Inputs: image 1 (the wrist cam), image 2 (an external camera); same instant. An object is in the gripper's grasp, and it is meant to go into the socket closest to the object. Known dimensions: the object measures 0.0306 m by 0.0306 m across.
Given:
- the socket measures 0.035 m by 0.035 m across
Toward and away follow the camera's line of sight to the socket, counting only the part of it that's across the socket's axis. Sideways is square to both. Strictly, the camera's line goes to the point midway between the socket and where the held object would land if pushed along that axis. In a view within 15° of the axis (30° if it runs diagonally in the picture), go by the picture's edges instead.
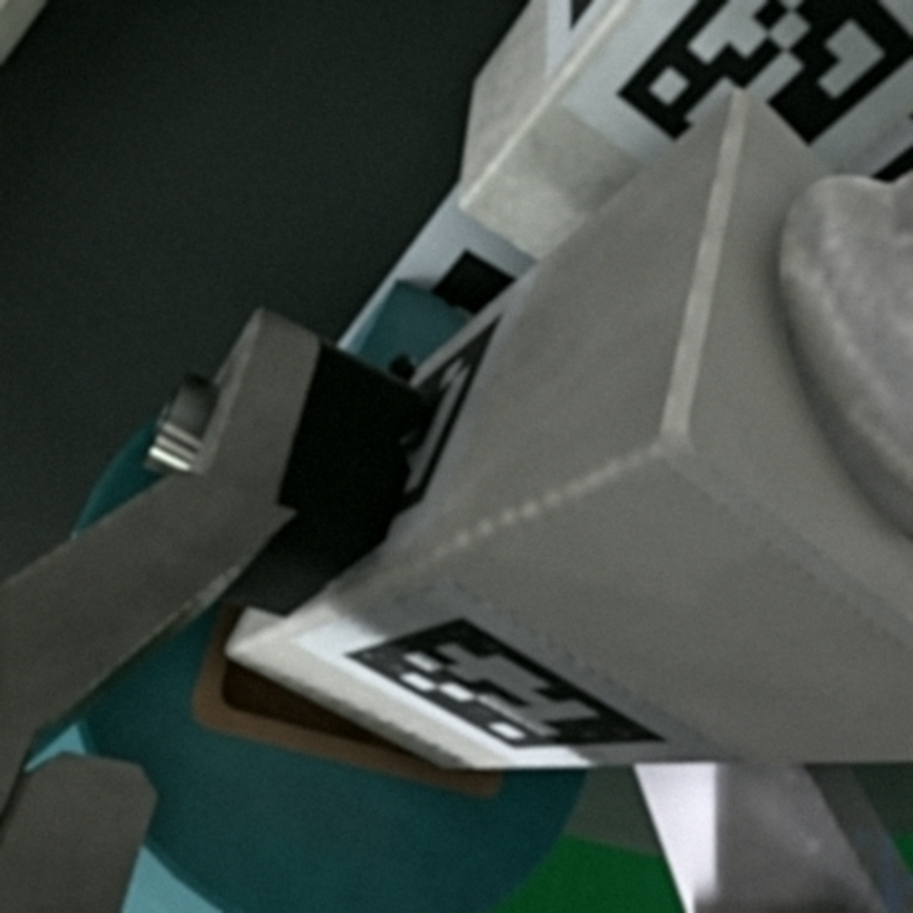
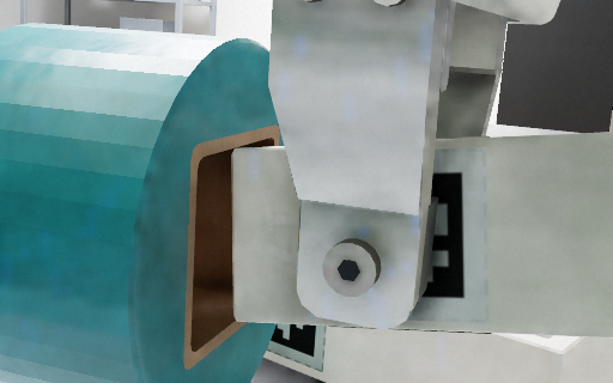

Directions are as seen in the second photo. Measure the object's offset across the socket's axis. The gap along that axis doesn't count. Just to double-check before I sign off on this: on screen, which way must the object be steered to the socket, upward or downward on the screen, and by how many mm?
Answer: Downward, 1.8 mm
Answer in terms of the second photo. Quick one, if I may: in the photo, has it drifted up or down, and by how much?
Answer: Up, 1.8 mm
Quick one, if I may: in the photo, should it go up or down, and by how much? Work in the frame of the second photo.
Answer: Down, 1.8 mm
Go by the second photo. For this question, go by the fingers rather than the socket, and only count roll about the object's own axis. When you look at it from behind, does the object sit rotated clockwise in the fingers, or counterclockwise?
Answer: clockwise
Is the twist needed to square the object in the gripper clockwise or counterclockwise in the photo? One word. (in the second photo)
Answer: counterclockwise
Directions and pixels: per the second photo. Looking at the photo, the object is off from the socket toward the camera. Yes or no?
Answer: No
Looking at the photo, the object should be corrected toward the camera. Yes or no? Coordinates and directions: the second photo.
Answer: Yes
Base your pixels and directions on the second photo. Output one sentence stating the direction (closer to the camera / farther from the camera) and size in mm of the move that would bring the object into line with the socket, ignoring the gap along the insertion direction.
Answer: Move it 1.2 mm closer to the camera.
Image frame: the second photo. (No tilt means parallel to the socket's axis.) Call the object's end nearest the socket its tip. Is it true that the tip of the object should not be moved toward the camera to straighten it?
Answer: No
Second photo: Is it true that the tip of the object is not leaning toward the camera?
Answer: Yes
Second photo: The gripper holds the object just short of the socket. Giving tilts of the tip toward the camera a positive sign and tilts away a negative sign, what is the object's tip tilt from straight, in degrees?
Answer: -3°
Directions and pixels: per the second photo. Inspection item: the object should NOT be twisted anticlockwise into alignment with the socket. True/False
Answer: False
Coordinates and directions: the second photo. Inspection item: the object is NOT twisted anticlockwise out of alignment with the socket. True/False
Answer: True
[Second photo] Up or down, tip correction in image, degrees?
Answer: Up 8°
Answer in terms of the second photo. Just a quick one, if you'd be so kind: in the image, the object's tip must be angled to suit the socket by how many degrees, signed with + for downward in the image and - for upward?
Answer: -8°
